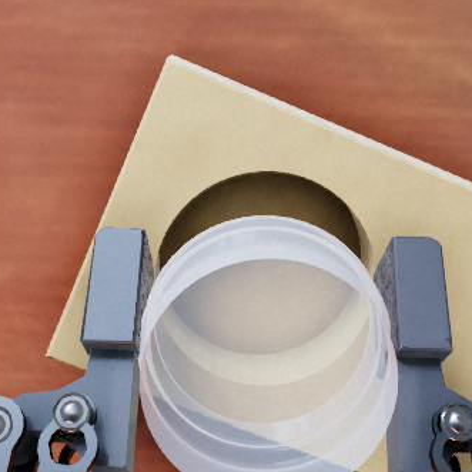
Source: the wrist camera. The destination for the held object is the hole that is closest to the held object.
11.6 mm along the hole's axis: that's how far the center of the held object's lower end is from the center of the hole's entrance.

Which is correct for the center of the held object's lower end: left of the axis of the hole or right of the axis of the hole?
Left
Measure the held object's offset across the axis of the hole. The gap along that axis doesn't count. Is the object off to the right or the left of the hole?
It's off to the left.
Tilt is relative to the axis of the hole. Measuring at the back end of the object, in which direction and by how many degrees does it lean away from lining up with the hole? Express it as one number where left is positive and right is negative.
+2°
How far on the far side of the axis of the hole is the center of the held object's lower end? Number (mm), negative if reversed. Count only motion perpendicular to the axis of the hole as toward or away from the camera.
3.1
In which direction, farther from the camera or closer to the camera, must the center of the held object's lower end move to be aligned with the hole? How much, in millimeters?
Closer, 3.1 mm
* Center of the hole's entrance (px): (265, 280)
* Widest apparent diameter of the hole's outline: 222 px
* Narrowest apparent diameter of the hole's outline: 212 px
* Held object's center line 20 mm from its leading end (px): (267, 370)
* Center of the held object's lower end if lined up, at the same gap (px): (270, 301)
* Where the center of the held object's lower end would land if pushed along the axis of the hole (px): (258, 299)
